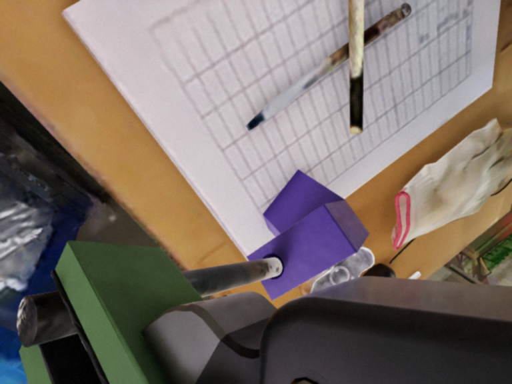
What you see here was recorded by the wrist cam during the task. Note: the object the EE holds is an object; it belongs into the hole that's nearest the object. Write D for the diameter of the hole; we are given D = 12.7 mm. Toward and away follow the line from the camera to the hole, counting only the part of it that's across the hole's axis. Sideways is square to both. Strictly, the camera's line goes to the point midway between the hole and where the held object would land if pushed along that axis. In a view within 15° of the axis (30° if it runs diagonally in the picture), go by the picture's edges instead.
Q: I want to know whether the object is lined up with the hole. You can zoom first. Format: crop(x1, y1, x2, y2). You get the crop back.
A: crop(230, 220, 330, 320)
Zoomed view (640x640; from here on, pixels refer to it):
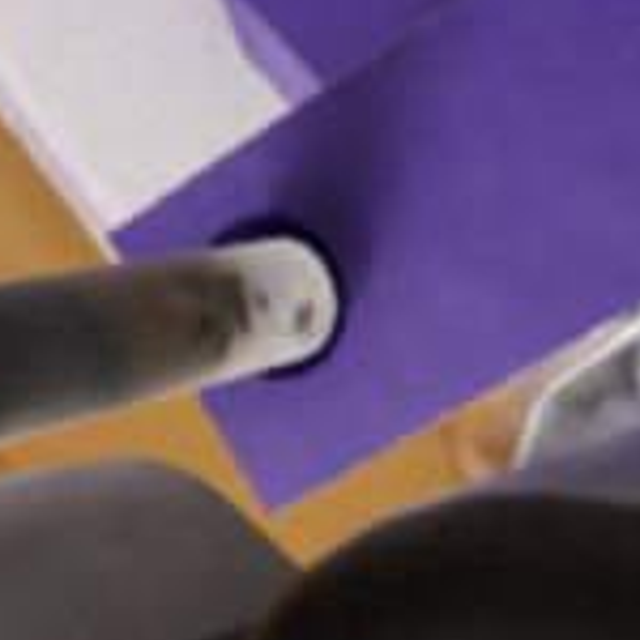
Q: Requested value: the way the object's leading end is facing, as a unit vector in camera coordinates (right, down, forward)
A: [0.51, 0.12, 0.85]
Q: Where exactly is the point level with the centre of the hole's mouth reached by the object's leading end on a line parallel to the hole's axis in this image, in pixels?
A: [298, 289]
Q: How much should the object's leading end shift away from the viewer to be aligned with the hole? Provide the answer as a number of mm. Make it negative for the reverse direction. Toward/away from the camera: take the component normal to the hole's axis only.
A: 2
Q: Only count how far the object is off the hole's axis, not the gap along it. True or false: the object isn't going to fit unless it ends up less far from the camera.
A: False
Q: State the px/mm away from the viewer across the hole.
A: 11.5
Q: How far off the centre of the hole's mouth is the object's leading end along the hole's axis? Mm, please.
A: 3 mm
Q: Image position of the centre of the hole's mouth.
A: [270, 296]
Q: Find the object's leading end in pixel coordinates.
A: [283, 298]
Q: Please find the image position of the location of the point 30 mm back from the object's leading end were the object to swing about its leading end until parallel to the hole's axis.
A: [90, 417]
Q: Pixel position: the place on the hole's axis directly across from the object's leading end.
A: [255, 305]
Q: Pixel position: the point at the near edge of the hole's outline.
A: [334, 257]
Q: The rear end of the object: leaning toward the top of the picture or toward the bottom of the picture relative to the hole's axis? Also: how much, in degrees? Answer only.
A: Up, 8.5 deg
